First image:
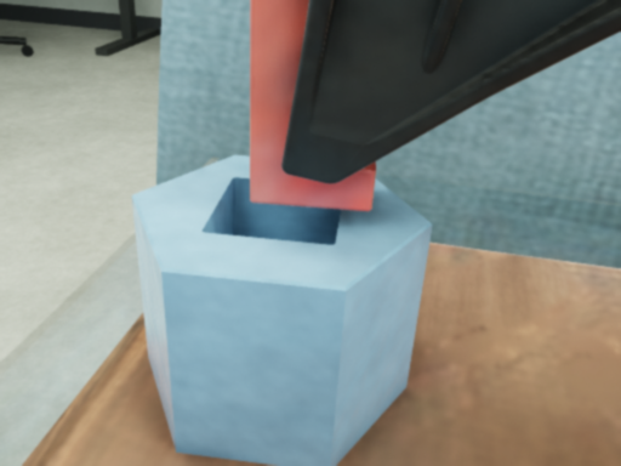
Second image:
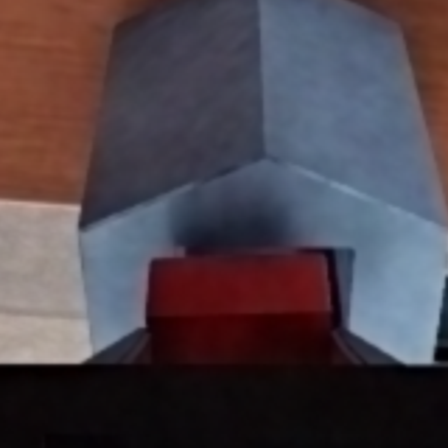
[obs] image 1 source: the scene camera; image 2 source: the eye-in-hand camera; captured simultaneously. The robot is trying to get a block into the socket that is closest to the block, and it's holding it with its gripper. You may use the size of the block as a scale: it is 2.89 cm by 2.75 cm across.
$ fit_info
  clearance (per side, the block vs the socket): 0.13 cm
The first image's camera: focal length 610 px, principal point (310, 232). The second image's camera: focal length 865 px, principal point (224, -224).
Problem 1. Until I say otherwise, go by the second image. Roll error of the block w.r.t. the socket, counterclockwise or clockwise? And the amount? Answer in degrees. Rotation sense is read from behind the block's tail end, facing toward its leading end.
Counterclockwise, 3 degrees

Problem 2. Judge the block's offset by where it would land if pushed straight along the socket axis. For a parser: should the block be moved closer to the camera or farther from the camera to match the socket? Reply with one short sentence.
It should be moved farther from the camera.

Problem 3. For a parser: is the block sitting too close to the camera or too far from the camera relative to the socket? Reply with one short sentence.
It is too close to the camera.

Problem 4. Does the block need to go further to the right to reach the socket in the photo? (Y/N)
Y

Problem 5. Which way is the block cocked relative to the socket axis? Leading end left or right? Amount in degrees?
0 degrees

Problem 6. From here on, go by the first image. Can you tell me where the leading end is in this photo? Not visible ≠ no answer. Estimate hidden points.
(314, 182)

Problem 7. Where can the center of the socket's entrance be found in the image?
(279, 207)

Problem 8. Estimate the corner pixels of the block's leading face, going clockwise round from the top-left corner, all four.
(266, 156), (369, 164), (371, 213), (249, 203)

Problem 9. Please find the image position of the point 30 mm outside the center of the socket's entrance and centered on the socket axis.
(281, 86)

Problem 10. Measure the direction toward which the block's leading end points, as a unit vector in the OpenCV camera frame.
[-0.05, 0.88, 0.48]

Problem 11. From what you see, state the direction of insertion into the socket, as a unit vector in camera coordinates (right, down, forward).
[-0.05, 0.88, 0.48]

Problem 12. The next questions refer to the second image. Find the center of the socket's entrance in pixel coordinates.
(263, 303)

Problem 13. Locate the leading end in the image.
(241, 307)

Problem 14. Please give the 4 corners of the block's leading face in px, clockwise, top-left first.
(149, 255), (325, 249), (327, 354), (164, 359)

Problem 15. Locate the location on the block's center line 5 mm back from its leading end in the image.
(241, 336)

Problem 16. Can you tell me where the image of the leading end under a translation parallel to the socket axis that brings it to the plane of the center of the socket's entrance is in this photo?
(241, 274)

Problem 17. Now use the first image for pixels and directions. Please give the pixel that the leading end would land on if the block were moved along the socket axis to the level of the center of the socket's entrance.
(313, 203)
